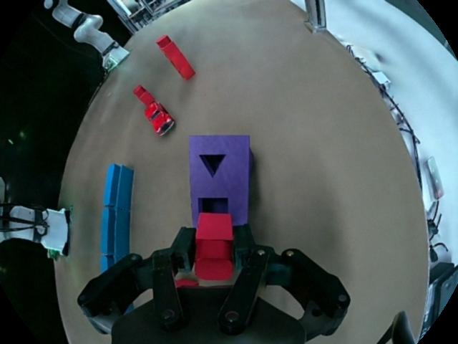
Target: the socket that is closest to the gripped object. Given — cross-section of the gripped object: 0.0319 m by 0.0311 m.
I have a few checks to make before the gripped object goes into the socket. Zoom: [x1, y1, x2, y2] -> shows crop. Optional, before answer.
[150, 170, 280, 300]
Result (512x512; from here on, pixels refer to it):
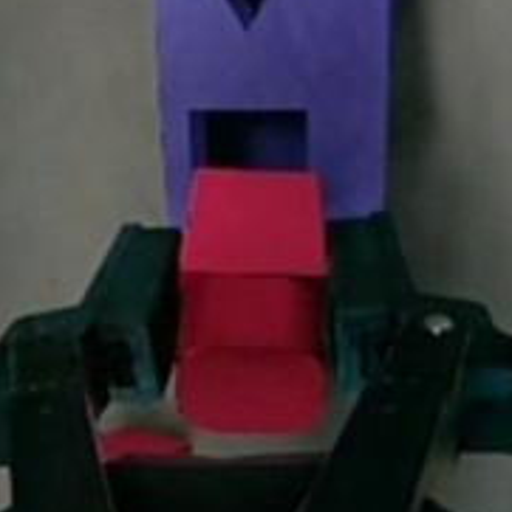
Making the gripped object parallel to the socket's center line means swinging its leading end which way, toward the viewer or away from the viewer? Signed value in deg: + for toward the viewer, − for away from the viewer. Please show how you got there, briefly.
If it were straight, the gripped object would be seen about 27° from end-on
It's seen about 38° from end-on
Its back end leans 38 - 27 = 11° away from the viewer, so its leading end points toward the viewer
=> -11
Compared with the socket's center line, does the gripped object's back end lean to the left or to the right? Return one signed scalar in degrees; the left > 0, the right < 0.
-2
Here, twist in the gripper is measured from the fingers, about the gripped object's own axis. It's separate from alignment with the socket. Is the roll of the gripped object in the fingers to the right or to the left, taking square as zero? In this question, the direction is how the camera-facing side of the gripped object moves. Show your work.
Across its leading end, its midline runs from x=197, y=216 to x=315, y=221
Square in the fingers, that would run from x=197, y=222 to x=315, y=216
So it's rolled about 7° to the right
=> right
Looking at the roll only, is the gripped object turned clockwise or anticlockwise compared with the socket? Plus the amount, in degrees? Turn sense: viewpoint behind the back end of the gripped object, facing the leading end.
clockwise, 3°
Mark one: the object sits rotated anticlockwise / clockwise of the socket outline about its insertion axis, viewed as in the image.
clockwise
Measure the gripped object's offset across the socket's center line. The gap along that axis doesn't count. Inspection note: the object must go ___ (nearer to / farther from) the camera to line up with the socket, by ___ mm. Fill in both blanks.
Nearer to, 8.8 mm
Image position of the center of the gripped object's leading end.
x=256, y=219
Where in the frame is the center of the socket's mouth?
x=249, y=167
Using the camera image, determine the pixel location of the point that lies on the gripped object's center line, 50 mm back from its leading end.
x=250, y=363
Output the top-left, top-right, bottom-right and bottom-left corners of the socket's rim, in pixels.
x=188, y=109, x=308, y=109, x=308, y=220, x=194, y=219
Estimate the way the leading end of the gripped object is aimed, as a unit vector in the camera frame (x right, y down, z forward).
[-0.04, -0.35, 0.94]
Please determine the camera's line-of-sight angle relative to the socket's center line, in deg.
22°
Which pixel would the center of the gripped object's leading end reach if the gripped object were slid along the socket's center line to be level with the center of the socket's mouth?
x=258, y=196
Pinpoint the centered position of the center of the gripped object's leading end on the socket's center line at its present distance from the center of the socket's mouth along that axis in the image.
x=246, y=188
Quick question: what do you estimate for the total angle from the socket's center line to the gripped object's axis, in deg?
11°
